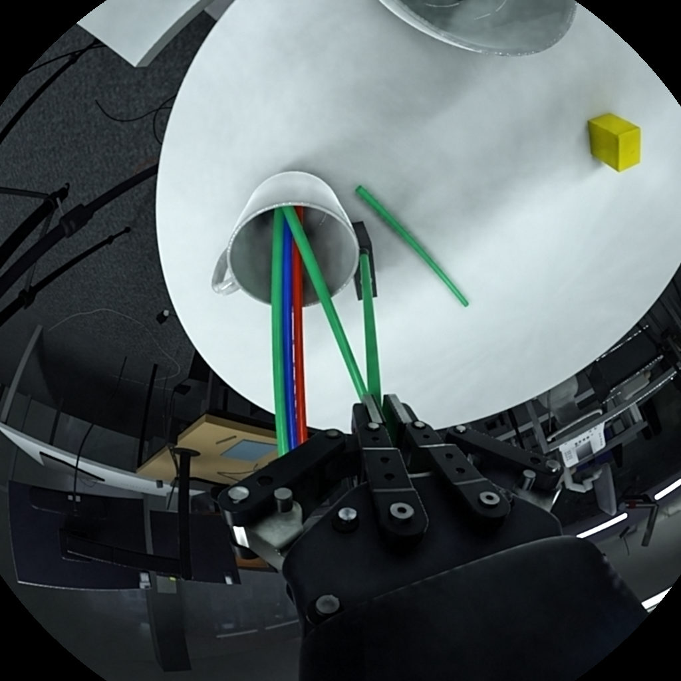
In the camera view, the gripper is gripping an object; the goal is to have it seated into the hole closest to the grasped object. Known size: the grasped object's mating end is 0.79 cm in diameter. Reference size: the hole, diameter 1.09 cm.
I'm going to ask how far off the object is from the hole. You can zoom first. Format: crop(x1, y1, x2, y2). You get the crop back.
crop(310, 200, 410, 300)
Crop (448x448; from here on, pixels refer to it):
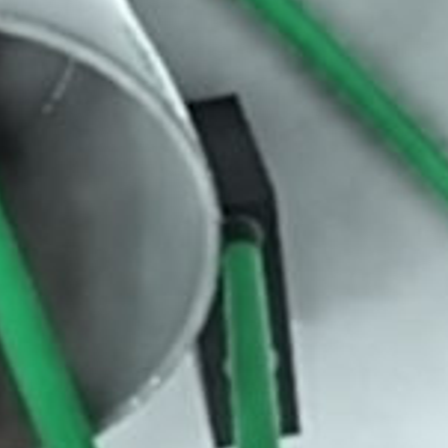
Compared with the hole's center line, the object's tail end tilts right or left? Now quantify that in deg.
left, 8°
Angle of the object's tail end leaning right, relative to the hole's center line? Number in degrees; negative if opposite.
-8
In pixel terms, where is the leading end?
(241, 257)
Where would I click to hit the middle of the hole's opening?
(234, 240)
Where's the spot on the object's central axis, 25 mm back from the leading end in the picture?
(248, 338)
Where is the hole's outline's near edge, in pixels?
(227, 220)
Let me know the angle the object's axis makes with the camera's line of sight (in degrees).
38°
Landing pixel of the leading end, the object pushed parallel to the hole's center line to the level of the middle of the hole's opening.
(235, 240)
